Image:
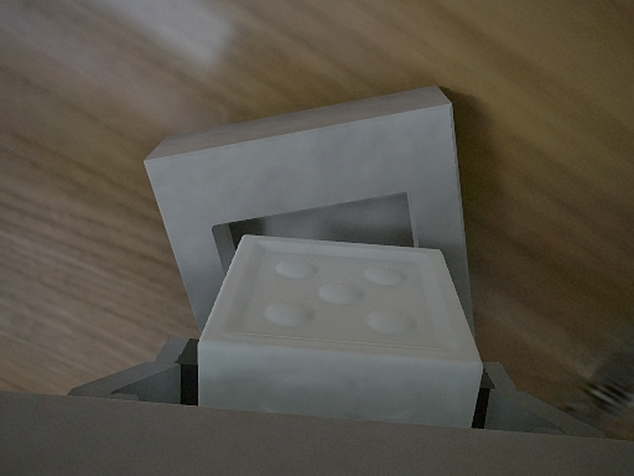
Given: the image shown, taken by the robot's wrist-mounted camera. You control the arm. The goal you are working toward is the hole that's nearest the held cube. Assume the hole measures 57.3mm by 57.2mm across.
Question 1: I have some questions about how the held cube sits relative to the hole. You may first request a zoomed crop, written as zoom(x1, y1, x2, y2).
zoom(140, 70, 520, 450)
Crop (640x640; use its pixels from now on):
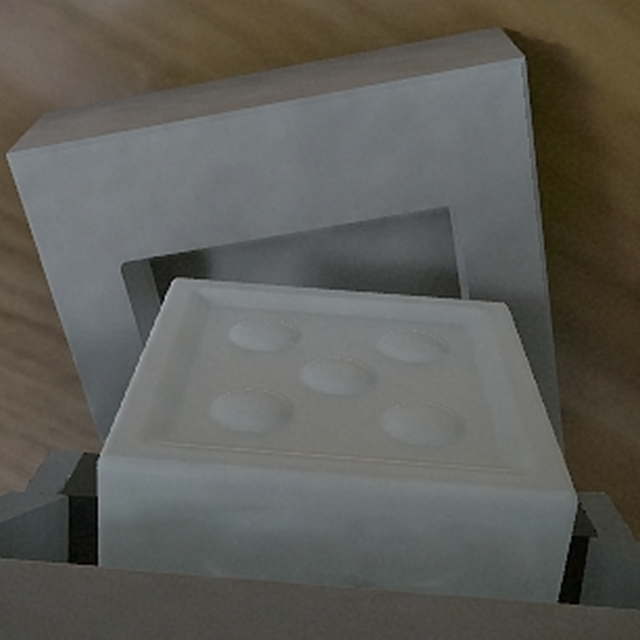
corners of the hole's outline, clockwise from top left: (118,263), (456,204), (495,489), (197,531)
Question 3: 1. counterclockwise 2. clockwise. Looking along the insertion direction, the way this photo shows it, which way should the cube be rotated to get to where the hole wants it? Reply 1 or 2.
1
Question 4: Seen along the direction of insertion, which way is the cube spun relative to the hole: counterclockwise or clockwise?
It's spun clockwise.
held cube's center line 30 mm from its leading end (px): (323,544)
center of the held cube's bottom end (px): (327,432)
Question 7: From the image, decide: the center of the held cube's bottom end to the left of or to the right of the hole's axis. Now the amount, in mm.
right, 2 mm
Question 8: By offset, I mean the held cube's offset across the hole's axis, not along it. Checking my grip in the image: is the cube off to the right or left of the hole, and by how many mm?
Right, 2 mm
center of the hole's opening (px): (316,381)
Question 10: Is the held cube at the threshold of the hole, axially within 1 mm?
no
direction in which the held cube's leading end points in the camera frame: [0.04, -0.39, 0.92]
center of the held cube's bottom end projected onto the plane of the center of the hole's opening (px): (327,400)
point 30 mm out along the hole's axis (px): (315,483)
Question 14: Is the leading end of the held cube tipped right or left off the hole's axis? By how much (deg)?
right, 1.2°
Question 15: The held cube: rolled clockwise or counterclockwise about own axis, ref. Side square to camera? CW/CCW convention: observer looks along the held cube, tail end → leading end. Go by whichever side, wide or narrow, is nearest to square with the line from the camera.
clockwise
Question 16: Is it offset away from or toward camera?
Away
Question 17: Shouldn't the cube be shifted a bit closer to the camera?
Yes
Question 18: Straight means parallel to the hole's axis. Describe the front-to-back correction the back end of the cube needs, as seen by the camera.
Leaning away from the camera
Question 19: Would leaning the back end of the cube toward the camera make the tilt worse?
Yes
